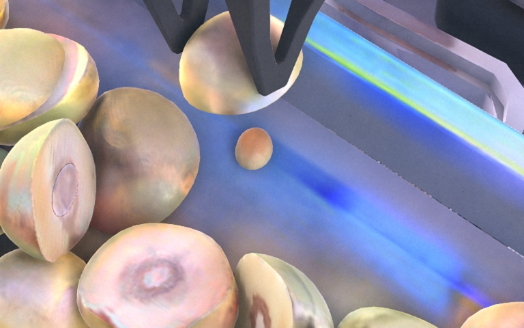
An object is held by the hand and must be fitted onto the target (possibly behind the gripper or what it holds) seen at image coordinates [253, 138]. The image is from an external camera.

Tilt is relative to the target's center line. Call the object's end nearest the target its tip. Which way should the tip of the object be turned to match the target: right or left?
Left
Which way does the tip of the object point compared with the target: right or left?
Right
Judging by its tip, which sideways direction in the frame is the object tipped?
Right
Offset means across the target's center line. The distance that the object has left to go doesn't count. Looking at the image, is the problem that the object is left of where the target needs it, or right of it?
It's left of it.
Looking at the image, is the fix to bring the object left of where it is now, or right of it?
The fix is to bring it right.
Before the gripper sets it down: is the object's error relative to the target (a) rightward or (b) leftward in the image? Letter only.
b
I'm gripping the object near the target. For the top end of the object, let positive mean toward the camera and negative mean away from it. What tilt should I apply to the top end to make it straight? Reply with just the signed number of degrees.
6
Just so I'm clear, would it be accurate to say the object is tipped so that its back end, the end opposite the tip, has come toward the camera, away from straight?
No
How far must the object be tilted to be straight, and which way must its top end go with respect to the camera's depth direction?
6 degrees, top end toward the camera
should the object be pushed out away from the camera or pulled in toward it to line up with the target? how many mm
pushed out away from the camera, 2 mm
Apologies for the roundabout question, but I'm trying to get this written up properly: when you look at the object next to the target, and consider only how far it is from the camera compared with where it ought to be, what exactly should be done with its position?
Move it farther from the camera
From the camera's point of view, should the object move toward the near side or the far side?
Toward the far side.
